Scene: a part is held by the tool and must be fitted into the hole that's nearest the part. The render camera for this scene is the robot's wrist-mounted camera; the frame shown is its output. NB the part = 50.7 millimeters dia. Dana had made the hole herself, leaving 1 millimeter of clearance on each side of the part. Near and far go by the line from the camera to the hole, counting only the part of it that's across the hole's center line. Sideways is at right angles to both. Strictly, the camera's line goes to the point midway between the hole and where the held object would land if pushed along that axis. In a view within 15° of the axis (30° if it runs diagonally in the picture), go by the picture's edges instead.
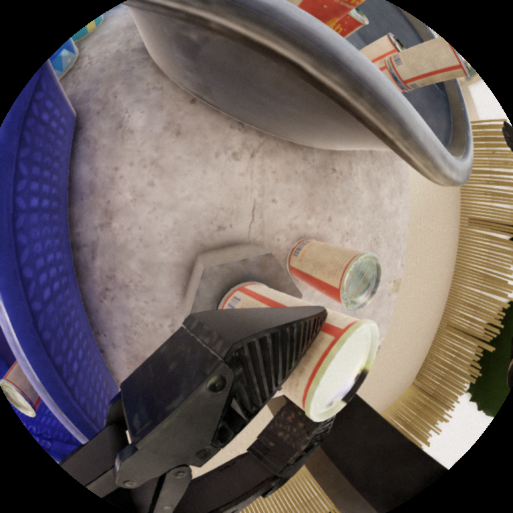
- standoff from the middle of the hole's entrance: 8 mm
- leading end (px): (248, 314)
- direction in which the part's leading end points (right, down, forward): [-0.53, -0.09, 0.84]
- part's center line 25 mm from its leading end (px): (267, 327)
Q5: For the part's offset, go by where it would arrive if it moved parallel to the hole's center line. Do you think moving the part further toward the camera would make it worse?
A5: Yes
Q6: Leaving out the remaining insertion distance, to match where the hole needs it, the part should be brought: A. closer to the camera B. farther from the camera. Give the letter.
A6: B
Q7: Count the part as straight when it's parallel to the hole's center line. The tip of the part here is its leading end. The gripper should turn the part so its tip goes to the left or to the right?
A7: So the tip goes to the right.
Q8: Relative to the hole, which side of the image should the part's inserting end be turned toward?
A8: Right
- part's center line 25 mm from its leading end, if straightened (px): (260, 332)
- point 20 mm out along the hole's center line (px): (257, 326)
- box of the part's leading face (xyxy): [215, 281, 275, 345]
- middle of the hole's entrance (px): (248, 313)
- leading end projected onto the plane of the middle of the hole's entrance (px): (244, 310)
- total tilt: 13°
